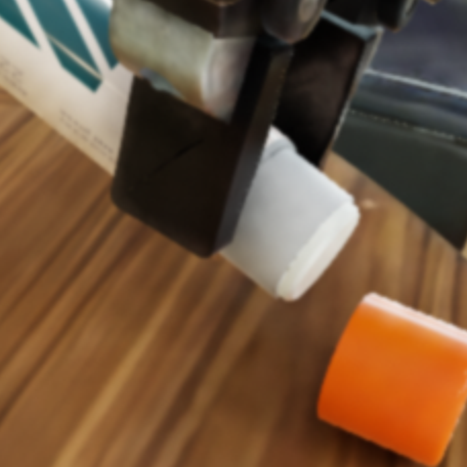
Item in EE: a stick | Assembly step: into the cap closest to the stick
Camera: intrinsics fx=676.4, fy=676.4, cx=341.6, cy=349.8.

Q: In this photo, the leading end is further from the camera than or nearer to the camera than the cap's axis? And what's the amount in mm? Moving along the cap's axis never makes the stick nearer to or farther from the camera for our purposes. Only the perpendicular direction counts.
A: Unclear from this view: somewhere between 14.0 mm nearer and 3.0 mm nearer. A closer look or another angle would help.
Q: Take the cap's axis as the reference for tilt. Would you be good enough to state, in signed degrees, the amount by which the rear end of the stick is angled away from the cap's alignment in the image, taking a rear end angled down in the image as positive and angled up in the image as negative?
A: -16°
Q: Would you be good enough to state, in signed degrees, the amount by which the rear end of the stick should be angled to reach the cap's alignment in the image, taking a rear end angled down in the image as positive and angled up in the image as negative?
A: +16°
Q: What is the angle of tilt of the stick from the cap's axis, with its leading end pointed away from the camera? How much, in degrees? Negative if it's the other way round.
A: 8
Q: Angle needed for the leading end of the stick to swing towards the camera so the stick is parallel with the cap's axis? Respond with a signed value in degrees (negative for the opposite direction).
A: 8
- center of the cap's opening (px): (346, 356)
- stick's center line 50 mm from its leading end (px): (128, 100)
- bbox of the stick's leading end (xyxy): [290, 212, 363, 304]
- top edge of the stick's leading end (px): (363, 212)
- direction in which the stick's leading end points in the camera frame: [0.78, 0.62, -0.02]
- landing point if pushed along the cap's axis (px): (373, 277)
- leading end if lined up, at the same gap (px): (302, 337)
